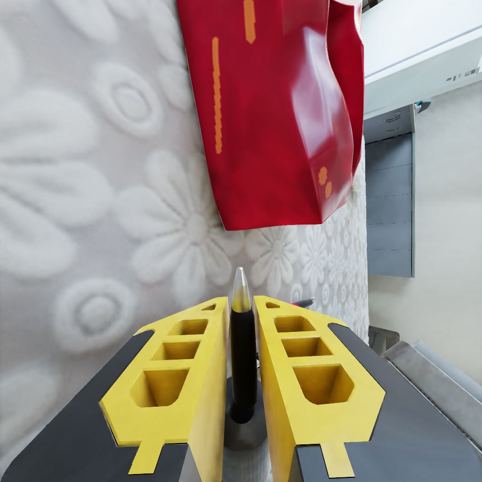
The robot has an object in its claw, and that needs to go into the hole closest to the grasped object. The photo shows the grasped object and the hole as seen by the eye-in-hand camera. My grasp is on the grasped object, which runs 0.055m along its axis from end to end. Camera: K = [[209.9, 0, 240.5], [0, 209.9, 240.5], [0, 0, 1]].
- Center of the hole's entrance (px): (241, 407)
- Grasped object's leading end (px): (245, 395)
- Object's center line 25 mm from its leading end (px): (242, 342)
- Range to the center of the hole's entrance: 11.6 cm
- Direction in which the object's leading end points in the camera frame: [0.04, 0.98, 0.19]
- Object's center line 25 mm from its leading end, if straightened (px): (243, 357)
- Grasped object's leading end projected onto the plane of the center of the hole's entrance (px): (245, 407)
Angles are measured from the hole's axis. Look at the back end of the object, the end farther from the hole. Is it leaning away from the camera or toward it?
Away
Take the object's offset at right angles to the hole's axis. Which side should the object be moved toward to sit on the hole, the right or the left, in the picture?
left
